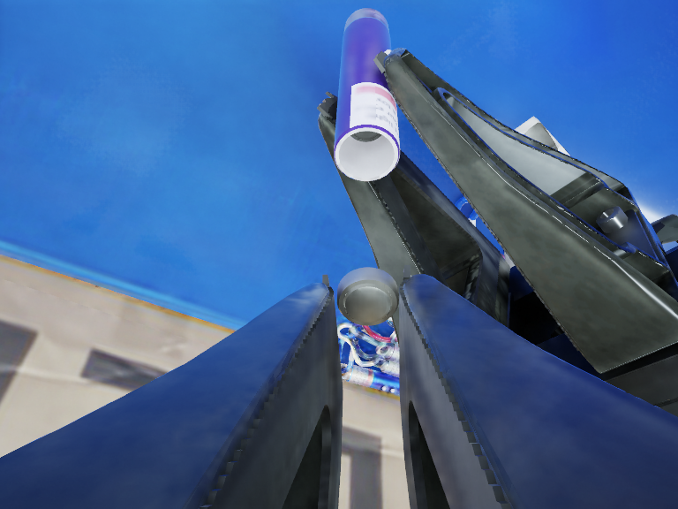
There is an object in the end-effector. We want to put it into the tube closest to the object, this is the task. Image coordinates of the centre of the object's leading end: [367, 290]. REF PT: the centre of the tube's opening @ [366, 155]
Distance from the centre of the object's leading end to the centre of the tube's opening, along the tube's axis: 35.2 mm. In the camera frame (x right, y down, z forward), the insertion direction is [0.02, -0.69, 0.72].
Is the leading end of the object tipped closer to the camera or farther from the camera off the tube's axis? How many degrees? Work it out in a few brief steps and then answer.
If it were straight, the object would be seen about 47° from end-on
It's seen about 37° from end-on
Its tail end leans 47 - 37 = 10° closer to the camera, so its leading end points farther from the camera
Answer: farther, 10°
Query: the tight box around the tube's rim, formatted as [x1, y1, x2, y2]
[338, 130, 394, 178]
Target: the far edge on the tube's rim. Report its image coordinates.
[367, 178]
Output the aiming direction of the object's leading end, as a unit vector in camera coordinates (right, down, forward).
[0.03, -0.54, 0.84]
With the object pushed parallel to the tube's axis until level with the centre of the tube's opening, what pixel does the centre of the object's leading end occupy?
[364, 156]
